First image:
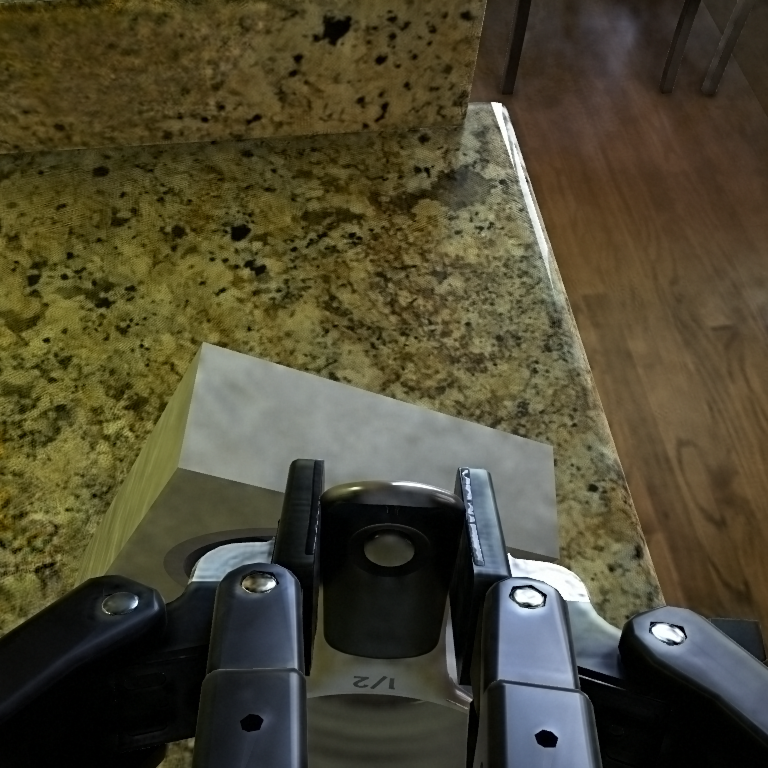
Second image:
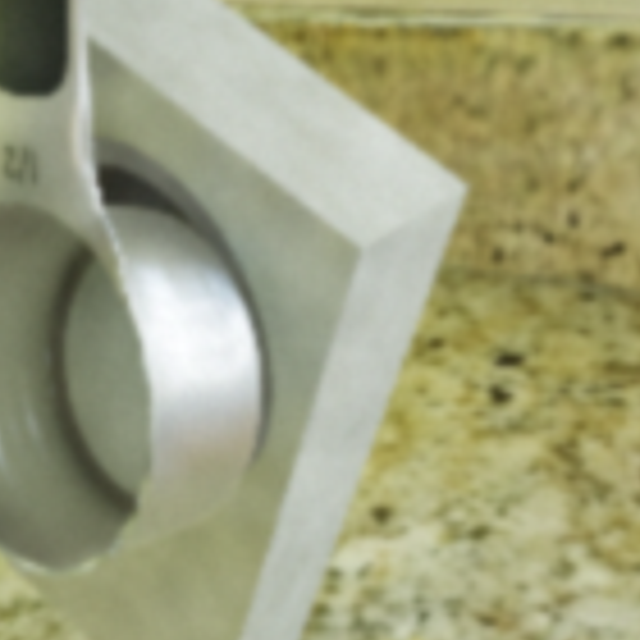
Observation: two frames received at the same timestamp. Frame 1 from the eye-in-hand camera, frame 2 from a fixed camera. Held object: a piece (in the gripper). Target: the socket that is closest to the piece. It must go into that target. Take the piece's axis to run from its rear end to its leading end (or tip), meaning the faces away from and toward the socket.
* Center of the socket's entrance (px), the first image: [306, 580]
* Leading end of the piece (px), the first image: [375, 642]
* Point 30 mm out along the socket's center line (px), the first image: [294, 687]
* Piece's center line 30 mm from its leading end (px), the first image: [371, 747]
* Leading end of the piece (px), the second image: [151, 375]
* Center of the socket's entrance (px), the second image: [139, 325]
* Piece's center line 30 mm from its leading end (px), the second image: [43, 392]
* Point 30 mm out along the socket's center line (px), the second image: [41, 380]
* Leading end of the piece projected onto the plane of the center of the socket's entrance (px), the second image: [205, 344]
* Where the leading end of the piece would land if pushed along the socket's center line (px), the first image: [378, 584]
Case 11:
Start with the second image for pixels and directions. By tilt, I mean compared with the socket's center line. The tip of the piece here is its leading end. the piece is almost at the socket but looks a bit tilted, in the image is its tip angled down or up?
its tip is angled down.
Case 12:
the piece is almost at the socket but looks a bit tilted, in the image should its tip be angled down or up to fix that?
its tip should be angled up.
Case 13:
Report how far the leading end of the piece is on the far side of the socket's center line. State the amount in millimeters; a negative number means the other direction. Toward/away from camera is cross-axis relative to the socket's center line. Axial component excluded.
-18.5
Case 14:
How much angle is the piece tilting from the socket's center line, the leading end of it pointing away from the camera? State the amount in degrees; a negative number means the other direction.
10
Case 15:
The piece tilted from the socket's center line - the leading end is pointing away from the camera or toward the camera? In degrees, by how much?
Away, 10°
